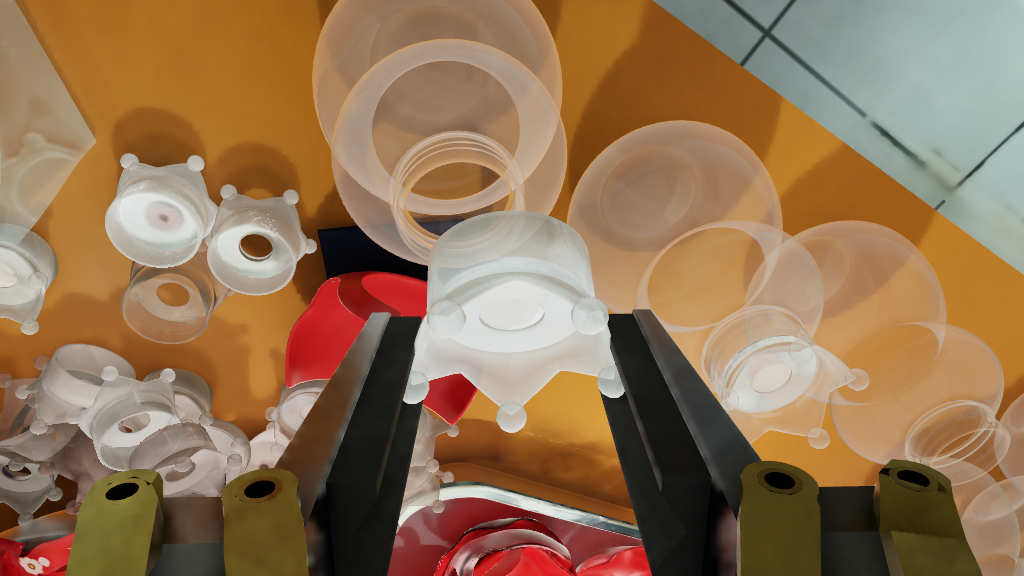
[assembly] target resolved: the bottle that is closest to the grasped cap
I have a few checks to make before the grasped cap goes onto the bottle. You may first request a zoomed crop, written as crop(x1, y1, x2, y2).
crop(380, 10, 820, 450)
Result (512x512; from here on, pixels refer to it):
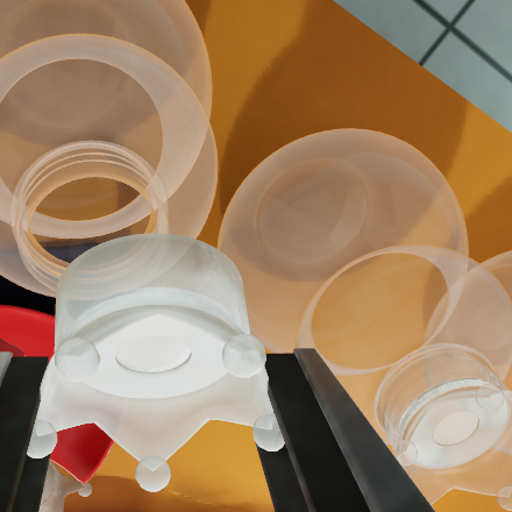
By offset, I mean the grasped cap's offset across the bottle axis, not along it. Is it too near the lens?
Yes
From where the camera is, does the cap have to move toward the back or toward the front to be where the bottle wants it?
back
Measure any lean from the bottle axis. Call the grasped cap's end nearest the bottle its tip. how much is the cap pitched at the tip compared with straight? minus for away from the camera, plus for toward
+18.1°
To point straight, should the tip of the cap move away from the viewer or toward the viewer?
away
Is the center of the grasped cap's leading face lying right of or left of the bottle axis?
right
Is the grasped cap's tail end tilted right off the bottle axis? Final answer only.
no
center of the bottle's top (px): (95, 239)
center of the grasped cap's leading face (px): (149, 296)
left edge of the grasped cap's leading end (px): (57, 305)
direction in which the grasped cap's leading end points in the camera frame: [-0.05, -0.80, 0.60]
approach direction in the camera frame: [-0.14, -0.56, 0.82]
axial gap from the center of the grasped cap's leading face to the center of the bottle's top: 35.5 mm
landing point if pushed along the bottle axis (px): (129, 218)
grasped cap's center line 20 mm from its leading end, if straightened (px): (164, 353)
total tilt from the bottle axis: 19.6°
